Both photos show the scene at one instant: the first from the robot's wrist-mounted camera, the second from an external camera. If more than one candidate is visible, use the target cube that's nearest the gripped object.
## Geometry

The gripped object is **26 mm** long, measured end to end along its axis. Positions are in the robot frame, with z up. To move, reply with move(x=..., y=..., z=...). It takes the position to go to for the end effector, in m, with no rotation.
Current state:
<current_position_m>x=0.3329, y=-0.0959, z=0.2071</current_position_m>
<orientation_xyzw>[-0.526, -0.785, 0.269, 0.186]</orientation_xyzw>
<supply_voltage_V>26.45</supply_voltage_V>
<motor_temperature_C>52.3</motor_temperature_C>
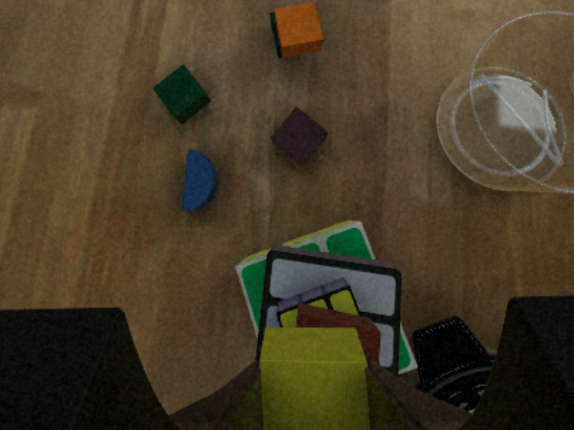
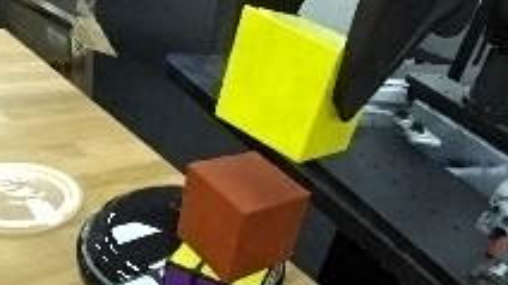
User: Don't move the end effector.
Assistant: move(x=0.3329, y=-0.0959, z=0.2071)
